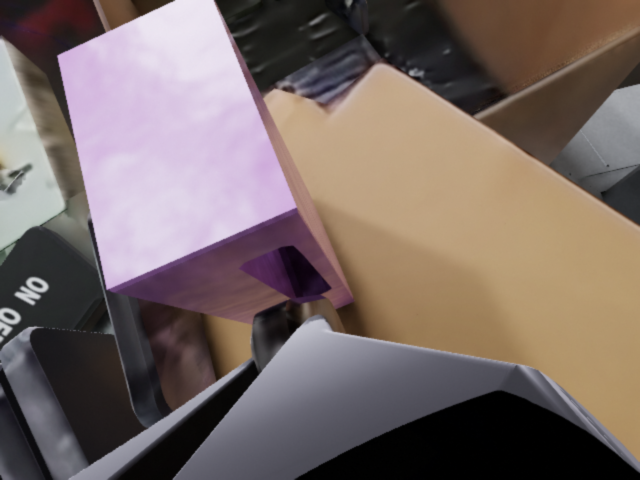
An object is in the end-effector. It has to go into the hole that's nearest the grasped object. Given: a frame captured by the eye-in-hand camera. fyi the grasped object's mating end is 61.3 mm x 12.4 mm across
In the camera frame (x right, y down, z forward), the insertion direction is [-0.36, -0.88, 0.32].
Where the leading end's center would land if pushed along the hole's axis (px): (287, 282)
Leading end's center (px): (293, 301)
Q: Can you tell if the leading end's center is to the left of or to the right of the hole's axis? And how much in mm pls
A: Left, 2.7 mm
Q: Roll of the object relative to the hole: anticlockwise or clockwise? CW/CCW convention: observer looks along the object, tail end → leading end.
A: Anticlockwise
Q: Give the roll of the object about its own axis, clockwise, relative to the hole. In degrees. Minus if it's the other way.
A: -4
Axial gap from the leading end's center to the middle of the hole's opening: 5.6 mm
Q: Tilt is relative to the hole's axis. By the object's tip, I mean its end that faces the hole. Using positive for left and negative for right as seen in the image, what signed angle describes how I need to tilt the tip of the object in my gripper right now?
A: -2°
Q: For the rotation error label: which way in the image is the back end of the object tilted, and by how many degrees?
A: Right, 2°
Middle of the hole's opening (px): (296, 280)
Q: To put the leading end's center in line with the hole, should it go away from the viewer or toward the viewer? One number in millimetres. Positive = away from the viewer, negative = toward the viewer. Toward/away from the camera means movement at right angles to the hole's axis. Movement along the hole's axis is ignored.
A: 1.6
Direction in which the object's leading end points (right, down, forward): [-0.39, -0.91, 0.16]
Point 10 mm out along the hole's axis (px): (308, 313)
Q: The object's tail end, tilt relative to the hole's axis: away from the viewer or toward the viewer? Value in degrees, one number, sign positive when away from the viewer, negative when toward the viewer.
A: 9
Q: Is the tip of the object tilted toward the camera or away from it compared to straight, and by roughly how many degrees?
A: Toward the camera, 9°
